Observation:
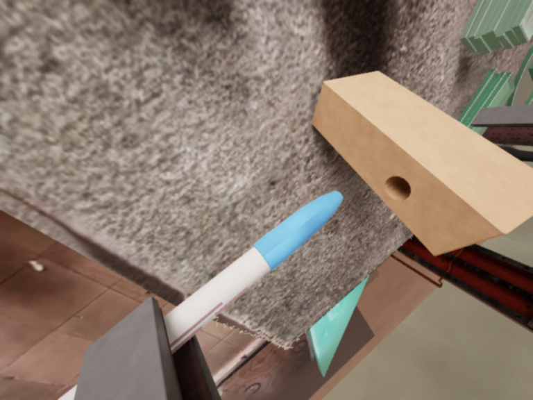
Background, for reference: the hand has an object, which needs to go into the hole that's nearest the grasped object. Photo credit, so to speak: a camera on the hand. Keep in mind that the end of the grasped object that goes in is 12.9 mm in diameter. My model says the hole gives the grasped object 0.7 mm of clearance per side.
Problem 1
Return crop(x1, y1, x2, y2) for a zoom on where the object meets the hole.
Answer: crop(230, 100, 430, 300)
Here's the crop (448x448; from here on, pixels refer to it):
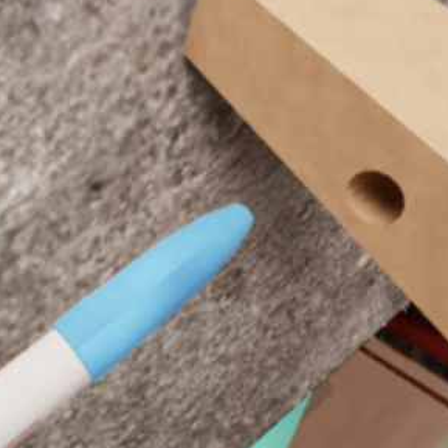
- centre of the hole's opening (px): [373, 198]
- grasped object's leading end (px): [244, 211]
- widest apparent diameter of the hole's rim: 62 px
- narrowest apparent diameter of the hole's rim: 51 px
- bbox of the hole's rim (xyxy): [346, 170, 404, 225]
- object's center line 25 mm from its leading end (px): [163, 278]
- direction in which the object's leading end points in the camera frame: [0.78, -0.55, 0.31]
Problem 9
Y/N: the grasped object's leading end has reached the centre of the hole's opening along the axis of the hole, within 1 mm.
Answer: no
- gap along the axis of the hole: 38 mm
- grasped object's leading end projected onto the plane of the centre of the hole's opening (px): [368, 160]
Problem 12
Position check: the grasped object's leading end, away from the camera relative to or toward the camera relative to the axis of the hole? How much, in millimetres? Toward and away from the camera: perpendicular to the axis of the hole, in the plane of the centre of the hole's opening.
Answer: 4 mm toward
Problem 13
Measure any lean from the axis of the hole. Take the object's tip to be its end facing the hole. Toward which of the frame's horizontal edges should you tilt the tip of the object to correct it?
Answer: Toward the bottom edge
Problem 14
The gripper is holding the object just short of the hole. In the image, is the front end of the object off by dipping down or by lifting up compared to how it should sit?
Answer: up
